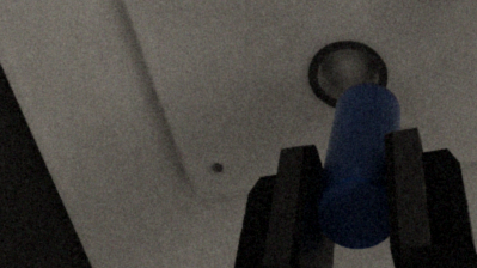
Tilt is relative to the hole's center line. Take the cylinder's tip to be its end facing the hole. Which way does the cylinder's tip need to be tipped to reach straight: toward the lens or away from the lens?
Toward the lens, by 8°.

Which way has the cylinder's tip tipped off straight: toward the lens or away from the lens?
Away from the lens, by 8°.

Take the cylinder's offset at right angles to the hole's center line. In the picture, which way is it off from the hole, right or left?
right

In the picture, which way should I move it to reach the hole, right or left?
left

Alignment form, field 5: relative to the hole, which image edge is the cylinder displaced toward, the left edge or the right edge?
Right edge

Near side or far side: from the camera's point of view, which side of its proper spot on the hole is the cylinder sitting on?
Near side

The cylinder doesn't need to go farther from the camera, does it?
Yes, it does.
